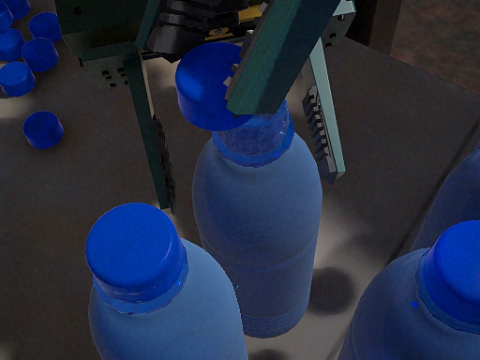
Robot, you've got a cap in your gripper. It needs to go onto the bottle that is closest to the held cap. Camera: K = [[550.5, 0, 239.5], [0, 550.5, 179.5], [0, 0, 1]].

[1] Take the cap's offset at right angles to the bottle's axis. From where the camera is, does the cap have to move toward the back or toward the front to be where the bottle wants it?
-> front
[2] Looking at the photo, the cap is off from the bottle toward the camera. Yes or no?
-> No
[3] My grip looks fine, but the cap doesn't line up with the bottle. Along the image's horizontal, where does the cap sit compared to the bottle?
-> To the left of it.
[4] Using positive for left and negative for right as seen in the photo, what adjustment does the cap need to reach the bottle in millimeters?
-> -10.6 mm
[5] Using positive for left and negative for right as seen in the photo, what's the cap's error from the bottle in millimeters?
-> +10.6 mm
